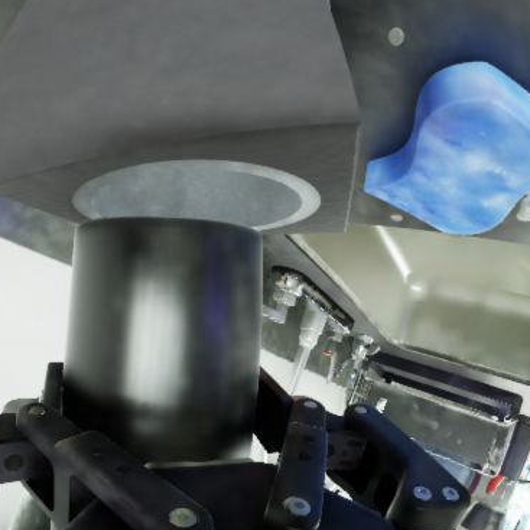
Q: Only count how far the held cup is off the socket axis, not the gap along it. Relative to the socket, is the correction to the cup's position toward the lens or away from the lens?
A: Toward the lens
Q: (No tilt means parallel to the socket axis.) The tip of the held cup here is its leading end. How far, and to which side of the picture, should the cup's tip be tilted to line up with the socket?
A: 2° to the left
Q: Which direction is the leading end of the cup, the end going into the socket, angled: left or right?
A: right
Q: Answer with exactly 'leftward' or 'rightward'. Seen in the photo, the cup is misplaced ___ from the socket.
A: leftward
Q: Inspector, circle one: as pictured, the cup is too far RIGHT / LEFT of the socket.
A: Left
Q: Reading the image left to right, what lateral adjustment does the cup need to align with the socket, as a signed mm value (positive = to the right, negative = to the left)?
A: +10.2 mm
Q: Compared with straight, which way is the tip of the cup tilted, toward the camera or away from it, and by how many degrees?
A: Toward the camera, 8°
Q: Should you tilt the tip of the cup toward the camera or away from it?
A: away
